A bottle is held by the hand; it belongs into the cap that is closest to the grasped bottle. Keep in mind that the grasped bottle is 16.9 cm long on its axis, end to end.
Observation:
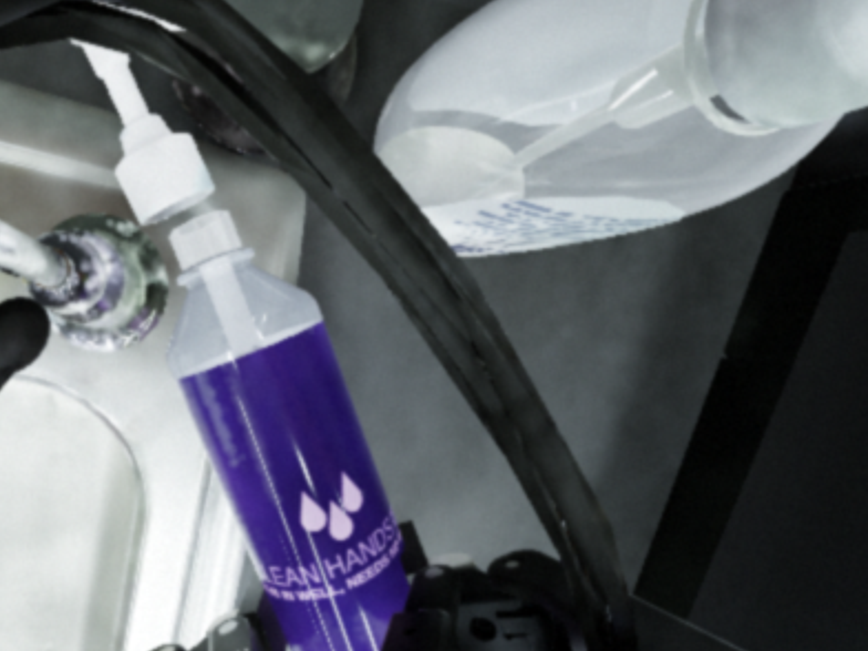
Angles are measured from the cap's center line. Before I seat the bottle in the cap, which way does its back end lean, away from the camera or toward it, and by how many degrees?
Toward the camera, by 6 degrees.
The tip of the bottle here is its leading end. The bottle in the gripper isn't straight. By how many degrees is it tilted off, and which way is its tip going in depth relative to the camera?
6°, tip away from the camera
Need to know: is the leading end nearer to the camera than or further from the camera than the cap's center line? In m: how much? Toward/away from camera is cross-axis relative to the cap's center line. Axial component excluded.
Can't tell exactly from this view: probably between 0.0140 m nearer and 0.0050 m further. I'd look again from closer, or from another side.
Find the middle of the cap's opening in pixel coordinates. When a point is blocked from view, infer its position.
[177, 207]
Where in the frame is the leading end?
[198, 224]
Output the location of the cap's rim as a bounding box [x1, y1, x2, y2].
[146, 191, 208, 222]
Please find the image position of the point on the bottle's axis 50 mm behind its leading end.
[262, 385]
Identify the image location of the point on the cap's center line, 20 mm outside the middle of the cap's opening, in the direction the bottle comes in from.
[207, 271]
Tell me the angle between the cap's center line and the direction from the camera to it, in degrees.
83°
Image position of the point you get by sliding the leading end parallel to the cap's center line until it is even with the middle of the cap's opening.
[187, 199]
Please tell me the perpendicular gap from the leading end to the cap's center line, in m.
0.0065 m
